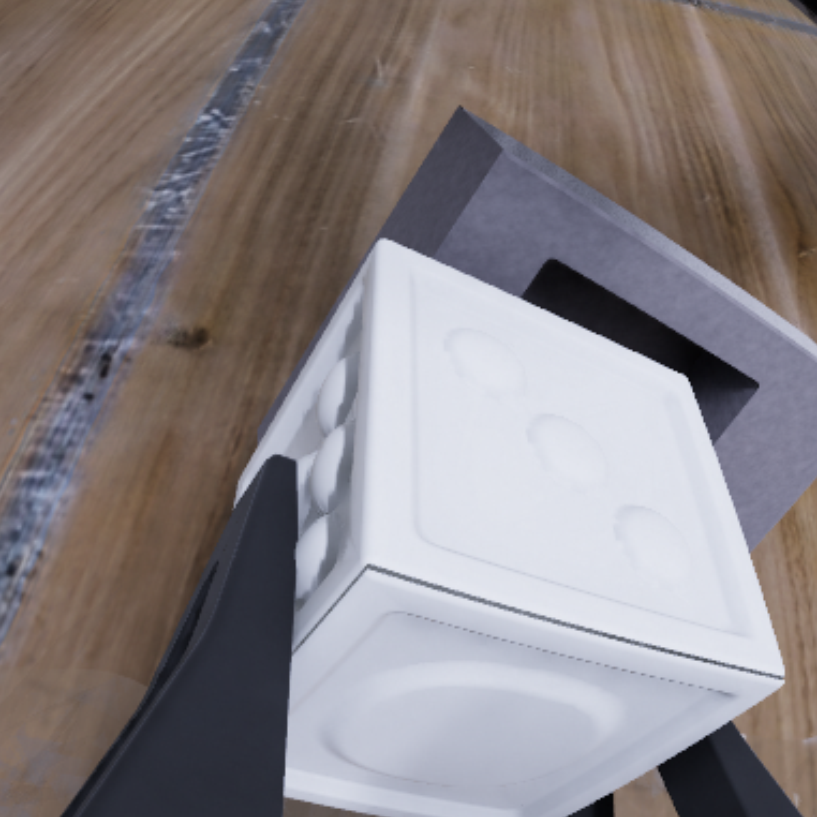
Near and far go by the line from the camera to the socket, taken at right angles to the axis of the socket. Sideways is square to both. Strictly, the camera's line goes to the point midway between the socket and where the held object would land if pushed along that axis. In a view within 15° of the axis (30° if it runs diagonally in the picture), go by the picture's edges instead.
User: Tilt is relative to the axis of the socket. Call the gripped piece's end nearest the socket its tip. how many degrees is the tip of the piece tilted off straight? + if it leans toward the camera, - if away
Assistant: +4.5°

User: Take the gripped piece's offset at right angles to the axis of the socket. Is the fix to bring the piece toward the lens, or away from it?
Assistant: Away from the lens, 22 mm.

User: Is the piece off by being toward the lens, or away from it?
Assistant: Toward the lens, 22 mm.

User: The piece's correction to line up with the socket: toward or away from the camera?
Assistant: Away

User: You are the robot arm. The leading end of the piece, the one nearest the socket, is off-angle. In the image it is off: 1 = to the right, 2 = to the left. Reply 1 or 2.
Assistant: 1

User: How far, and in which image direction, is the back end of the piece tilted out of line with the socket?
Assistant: 12.3° to the left

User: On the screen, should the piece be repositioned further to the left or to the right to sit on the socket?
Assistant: It should be repositioned further to the right.

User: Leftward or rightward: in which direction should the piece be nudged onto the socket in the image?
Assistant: Rightward

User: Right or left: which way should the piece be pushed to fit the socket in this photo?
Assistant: It should be pushed to the right.

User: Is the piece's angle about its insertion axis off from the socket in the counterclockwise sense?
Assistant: Yes.

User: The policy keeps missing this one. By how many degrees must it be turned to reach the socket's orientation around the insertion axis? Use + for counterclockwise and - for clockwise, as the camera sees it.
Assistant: -5.2°

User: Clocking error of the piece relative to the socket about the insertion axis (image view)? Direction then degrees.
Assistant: CCW 5.2 deg
